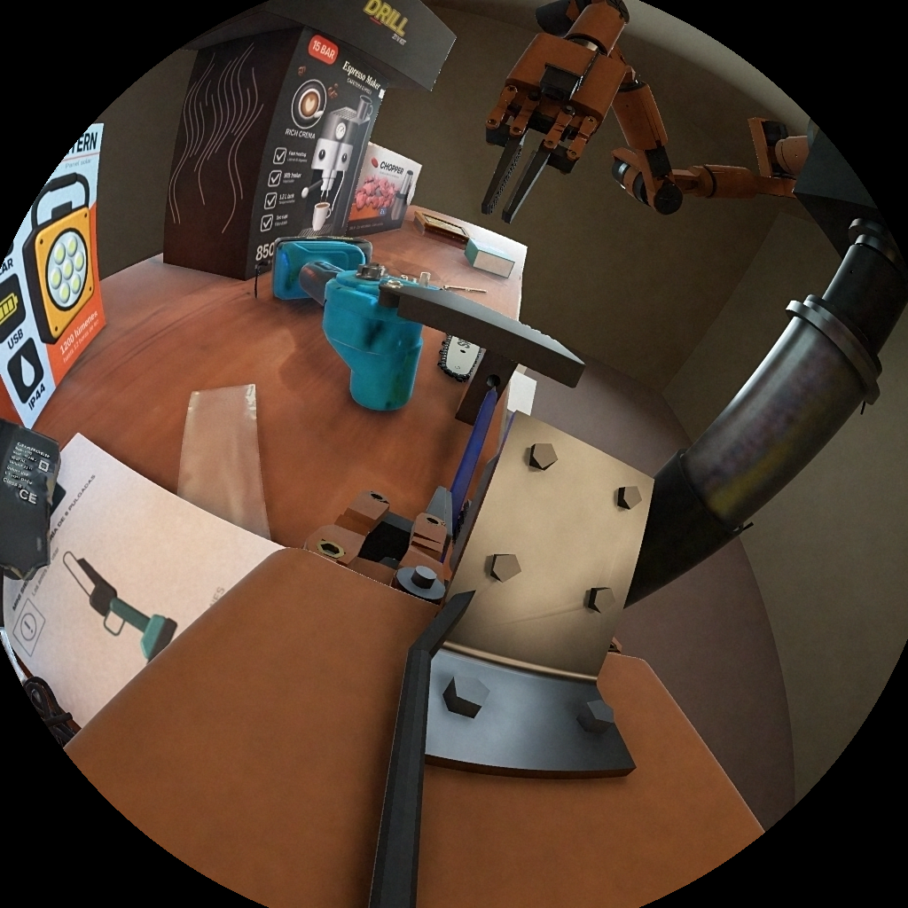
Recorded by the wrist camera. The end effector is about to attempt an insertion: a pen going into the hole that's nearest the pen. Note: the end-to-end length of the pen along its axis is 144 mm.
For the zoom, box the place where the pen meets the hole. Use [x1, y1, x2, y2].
[430, 320, 530, 420]
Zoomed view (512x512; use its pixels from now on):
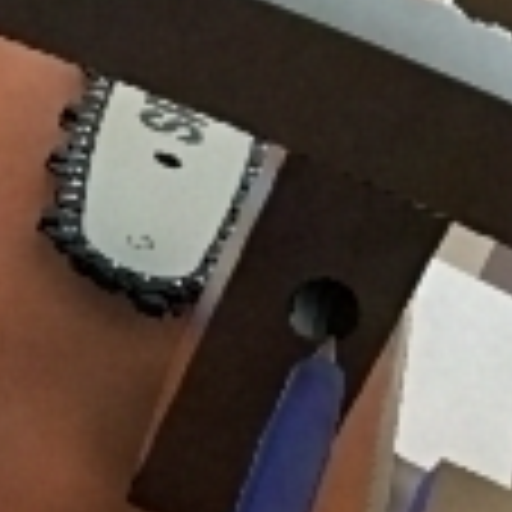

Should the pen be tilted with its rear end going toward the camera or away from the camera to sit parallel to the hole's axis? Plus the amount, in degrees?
toward, 12°

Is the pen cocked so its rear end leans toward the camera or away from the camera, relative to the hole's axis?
away

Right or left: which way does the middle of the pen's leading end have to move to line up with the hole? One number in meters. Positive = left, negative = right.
0.002

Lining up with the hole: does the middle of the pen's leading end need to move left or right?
left

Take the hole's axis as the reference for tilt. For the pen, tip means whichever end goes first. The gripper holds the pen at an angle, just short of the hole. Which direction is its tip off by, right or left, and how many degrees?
Right, 4 degrees

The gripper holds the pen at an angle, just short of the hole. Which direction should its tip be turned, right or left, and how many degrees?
Left, 4 degrees
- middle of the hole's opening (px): (324, 310)
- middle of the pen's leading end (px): (331, 339)
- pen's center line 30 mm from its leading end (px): (285, 490)
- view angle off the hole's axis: 29°
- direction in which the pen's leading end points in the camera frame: [0.27, -0.78, 0.57]
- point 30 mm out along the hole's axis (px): (301, 422)
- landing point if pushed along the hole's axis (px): (336, 313)
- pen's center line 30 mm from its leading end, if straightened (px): (307, 457)
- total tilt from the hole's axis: 12°
